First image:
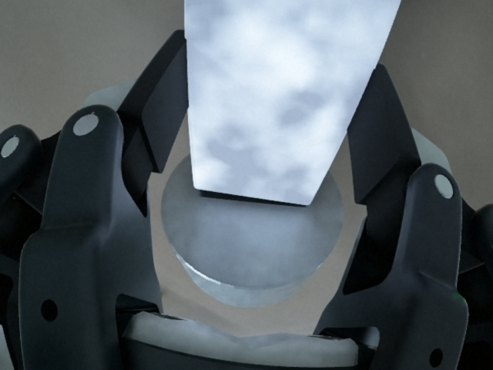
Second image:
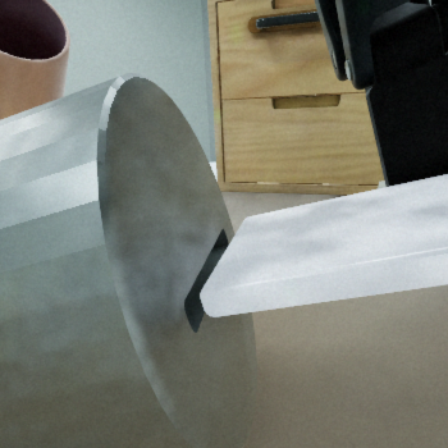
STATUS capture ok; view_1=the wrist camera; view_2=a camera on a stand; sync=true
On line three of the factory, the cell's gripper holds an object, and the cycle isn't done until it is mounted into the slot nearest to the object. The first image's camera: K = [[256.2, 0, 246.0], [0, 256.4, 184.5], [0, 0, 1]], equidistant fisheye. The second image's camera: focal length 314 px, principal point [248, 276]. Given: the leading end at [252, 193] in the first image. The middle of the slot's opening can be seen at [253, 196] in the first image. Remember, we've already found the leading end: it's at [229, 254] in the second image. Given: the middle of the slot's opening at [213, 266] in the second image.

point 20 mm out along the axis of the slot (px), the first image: [254, 167]
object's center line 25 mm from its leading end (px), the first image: [261, 153]
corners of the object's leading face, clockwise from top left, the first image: [196, 179], [309, 196], [309, 207], [193, 190]
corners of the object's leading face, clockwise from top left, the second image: [243, 217], [247, 234], [204, 322], [194, 292]
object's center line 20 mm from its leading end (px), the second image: [310, 239]
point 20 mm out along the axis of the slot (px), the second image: [291, 247]
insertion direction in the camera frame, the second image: [-0.96, 0.22, 0.17]
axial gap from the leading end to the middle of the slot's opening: 4.8 mm
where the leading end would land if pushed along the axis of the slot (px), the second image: [211, 259]
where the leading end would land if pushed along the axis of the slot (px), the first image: [252, 199]
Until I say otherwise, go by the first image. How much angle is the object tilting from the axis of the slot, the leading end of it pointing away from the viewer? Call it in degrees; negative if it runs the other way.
-1
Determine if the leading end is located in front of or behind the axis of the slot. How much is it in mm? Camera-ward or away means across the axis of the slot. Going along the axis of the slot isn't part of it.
1.9 mm in front
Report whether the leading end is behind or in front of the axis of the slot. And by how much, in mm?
1.9 mm in front
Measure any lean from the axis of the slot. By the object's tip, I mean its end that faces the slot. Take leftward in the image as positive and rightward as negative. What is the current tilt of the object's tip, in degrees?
5°
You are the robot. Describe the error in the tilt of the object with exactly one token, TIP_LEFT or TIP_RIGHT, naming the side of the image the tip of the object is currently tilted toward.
TIP_LEFT
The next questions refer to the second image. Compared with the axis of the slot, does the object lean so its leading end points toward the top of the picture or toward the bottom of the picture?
up
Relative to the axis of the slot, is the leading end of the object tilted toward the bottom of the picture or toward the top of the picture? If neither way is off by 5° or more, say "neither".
neither
